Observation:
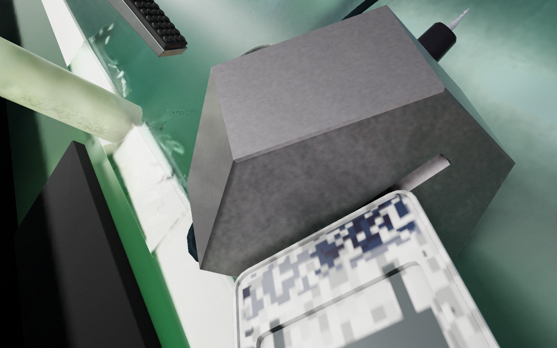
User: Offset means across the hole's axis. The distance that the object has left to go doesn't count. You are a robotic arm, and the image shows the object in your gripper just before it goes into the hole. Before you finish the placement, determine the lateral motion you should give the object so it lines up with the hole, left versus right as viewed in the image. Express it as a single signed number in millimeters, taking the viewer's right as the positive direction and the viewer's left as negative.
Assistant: +16.2 mm
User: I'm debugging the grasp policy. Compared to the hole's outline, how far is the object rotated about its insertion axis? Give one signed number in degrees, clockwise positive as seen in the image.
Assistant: 13°
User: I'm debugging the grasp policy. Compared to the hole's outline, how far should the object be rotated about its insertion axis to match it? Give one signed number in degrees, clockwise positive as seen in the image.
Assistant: -13°
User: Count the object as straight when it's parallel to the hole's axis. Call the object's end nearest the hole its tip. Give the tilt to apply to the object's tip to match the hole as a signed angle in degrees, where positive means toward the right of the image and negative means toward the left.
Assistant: -3°
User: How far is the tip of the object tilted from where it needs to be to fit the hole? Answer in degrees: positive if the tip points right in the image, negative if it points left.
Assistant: +3°
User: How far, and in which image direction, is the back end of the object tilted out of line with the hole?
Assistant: 3° to the left
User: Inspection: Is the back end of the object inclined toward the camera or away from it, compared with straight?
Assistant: The back end is inclined 17° toward the camera.
